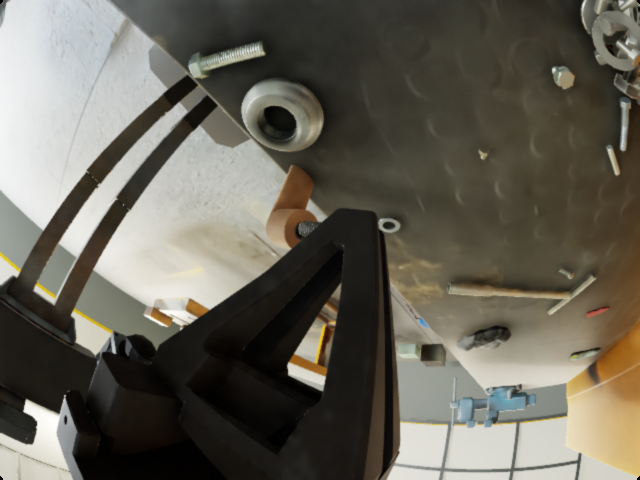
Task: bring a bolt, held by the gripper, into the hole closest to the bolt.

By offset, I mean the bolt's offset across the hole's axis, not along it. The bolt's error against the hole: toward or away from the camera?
Toward
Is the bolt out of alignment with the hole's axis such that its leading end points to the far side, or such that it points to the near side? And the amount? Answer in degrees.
Can't tell exactly from this view: somewhere between 35° to the near side and 6° to the near side. I'd look again from closer, or from another side.
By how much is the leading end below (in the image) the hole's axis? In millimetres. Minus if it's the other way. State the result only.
-1.1
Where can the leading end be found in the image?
(302, 228)
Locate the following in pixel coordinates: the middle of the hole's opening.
(302, 230)
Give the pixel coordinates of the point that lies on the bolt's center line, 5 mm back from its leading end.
(312, 229)
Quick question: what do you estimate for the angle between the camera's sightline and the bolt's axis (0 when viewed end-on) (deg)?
55°
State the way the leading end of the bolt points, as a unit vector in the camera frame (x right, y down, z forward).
[-0.85, -0.10, 0.52]
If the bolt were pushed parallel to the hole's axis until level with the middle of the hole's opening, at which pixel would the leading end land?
(264, 223)
